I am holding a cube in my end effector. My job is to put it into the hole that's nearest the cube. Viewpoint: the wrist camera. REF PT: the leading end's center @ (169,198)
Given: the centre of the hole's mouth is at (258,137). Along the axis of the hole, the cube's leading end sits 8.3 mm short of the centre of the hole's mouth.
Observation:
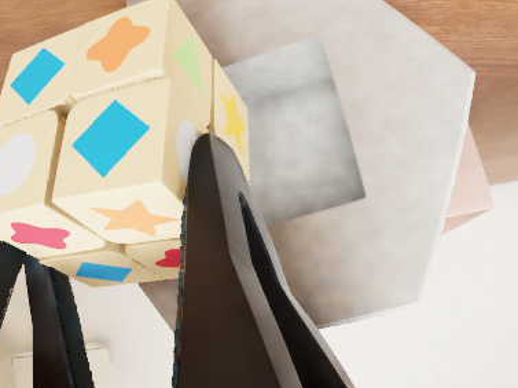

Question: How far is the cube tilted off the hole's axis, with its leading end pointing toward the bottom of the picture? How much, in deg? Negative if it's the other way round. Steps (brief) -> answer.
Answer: Leading end at (169,198)
50 mm back along its center line: (63,103)
If it were straight, that would be at (60,149)
The difference has a component of 48.9 px toward the top of the picture
At about 4.43 px/mm, that's 48.9 / 4.43 = 11.0 mm
Its tail end leans asin(11.0 / 50) = 13° that way, so its leading end points toward the bottom of the picture
Final answer: 13
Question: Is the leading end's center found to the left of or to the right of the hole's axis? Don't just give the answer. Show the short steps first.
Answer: Leading end at (169,198), hole at (258,137)
Gap along the axis ≈ 8.3 mm
Pushed straight in, it lands at (182,203)
Its miss has a component of 76.7 px left
Scale that way ≈ 3.15 px/mm
Offset = 76.7 / 3.15 = 24.3 mm
Final answer: Left
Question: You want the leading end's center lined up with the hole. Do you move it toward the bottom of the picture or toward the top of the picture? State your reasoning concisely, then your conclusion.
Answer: Leading end at (169,198), hole at (258,137)
Gap along the axis ≈ 8.3 mm
Pushed straight in, it lands at (182,203)
Its miss has a component of 58.0 px toward the bottom of the picture
Scale that way ≈ 3.26 px/mm
Offset = 58.0 / 3.26 = 17.8 mm
Final answer: Up
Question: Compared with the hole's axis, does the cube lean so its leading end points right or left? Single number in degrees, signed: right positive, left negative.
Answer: 1
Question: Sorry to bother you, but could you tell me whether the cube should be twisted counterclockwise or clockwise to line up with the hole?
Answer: Counterclockwise
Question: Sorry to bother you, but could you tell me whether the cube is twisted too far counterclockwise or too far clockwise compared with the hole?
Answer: Clockwise
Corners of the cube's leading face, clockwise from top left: (107,143), (248,108), (253,269), (92,288)
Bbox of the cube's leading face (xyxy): [92, 108, 253, 288]
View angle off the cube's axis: 38°
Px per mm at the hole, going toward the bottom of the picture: 3.2
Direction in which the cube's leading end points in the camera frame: [0.41, 0.43, 0.81]
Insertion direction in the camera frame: [0.39, 0.22, 0.89]
